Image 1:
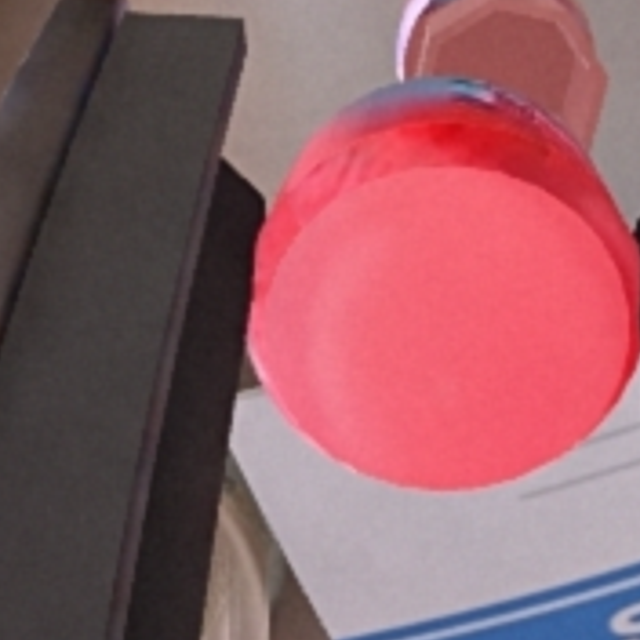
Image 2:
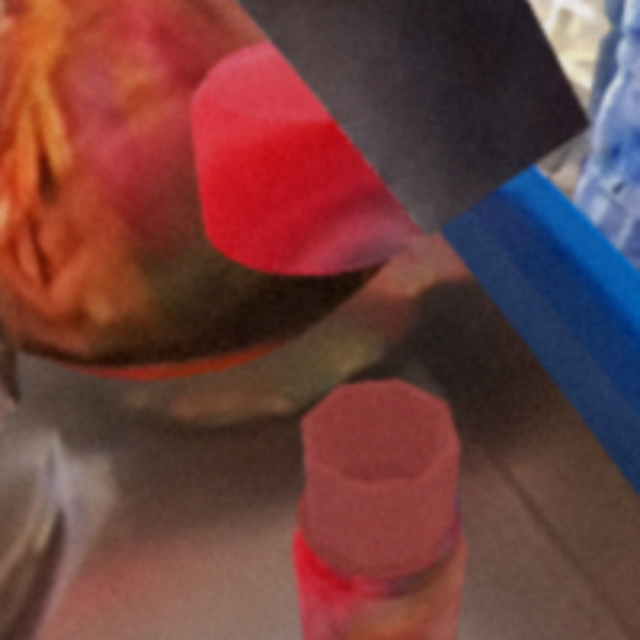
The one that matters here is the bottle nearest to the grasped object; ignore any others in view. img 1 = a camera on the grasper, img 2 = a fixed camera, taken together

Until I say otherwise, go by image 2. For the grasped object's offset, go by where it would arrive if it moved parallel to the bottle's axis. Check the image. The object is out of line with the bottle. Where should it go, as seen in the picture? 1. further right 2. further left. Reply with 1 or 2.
1
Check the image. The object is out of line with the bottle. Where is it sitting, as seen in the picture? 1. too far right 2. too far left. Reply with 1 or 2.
2
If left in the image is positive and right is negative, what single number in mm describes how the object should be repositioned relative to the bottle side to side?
-7.9 mm
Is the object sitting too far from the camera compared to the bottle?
Yes
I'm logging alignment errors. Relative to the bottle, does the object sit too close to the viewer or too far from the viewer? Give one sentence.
It sits too far from the viewer.
